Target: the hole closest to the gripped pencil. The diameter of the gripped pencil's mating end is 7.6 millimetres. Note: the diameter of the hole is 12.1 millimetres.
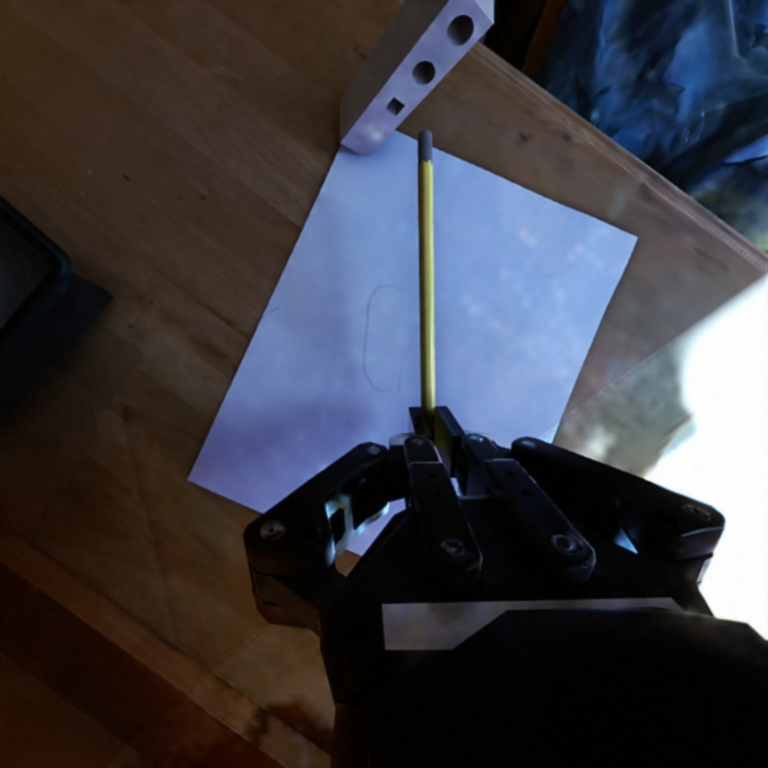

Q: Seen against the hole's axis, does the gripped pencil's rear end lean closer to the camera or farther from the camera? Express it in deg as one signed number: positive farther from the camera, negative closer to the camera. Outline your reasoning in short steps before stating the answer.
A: If it were straight, the gripped pencil would be seen about 49° from end-on
It's seen about 56° from end-on
Its rear end leans 56 - 49 = 7° farther from the camera, so its leading end points closer to the camera
Answer: 7
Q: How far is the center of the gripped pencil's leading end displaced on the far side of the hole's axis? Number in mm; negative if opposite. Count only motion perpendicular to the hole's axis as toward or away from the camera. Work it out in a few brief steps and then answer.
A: Leading end at (424, 134), hole at (423, 73)
Gap along the axis ≈ 34.8 mm
Pushed straight in, it lands at (424, 67)
Its miss has a component of 5.4 px closer to the camera
Scale that way ≈ 2.02 px/mm
Offset = 5.4 / 2.02 = 2.7 mm
Answer: -2.7
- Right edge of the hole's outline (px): (435, 71)
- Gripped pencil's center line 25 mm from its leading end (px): (425, 186)
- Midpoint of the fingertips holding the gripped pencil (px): (427, 423)
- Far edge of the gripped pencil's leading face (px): (424, 139)
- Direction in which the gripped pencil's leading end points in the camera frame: [-0.02, -1.00, -0.08]
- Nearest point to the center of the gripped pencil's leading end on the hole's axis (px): (424, 138)
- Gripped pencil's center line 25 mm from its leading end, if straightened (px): (425, 182)
